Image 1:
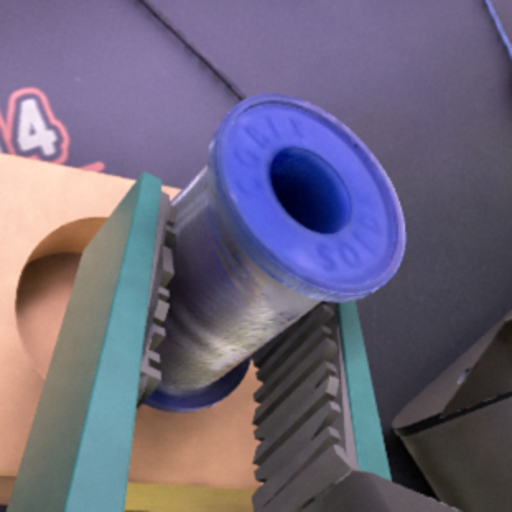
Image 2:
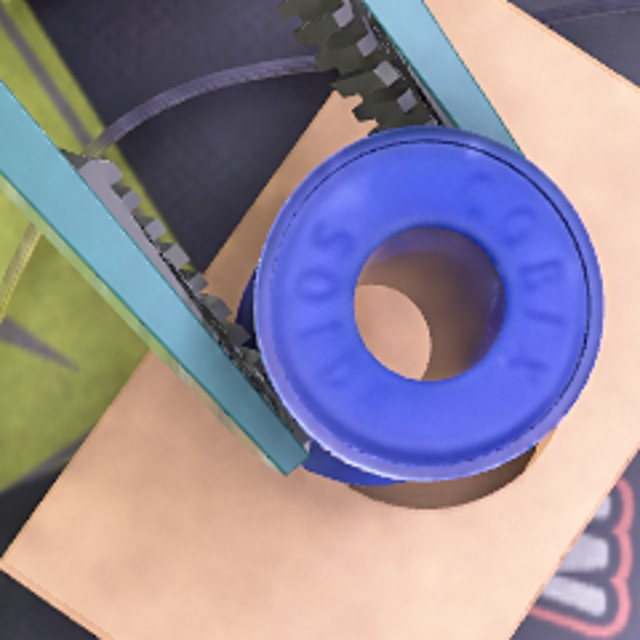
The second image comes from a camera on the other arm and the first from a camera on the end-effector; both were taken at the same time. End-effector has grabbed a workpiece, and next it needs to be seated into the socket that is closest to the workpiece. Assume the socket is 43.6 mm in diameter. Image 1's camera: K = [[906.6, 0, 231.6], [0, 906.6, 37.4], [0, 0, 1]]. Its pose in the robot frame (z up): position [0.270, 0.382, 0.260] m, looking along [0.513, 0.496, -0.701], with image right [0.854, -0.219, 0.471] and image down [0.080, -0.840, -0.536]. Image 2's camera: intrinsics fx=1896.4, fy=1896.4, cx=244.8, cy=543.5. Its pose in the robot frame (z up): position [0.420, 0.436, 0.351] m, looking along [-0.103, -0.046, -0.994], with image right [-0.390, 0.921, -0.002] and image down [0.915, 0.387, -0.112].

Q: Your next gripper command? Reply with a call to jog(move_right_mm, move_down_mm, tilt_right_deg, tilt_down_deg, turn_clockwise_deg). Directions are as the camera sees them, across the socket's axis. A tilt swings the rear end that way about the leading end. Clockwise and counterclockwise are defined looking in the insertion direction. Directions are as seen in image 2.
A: jog(9.1, -0.9, -4, -8, 0)
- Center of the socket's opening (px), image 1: [111, 308]
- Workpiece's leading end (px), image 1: [167, 318]
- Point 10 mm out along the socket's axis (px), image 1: [128, 293]
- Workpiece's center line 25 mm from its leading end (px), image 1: [229, 261]
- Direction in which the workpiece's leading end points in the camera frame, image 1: [-0.52, 0.62, 0.58]
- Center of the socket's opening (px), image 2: [424, 363]
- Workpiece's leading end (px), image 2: [371, 345]
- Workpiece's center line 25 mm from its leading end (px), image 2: [397, 329]
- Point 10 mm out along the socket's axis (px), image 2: [431, 349]
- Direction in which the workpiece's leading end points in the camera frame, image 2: [-0.07, -0.02, 1.00]
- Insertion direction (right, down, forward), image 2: [0.00, 0.11, 0.99]
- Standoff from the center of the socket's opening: 1.70 cm
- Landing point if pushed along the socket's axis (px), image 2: [364, 369]
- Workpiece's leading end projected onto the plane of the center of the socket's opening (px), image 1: [134, 343]

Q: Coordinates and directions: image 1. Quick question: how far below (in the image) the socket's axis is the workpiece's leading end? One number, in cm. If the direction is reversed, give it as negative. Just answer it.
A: 0.67

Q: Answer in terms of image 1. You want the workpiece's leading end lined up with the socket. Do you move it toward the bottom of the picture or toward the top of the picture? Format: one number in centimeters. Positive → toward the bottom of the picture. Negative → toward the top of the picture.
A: -0.67

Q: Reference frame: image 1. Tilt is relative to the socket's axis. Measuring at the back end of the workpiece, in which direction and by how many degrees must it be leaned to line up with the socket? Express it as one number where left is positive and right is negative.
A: +4°

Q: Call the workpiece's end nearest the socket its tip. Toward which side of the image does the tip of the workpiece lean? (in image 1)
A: Left

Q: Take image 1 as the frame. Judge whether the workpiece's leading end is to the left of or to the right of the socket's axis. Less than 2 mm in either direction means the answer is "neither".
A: Right
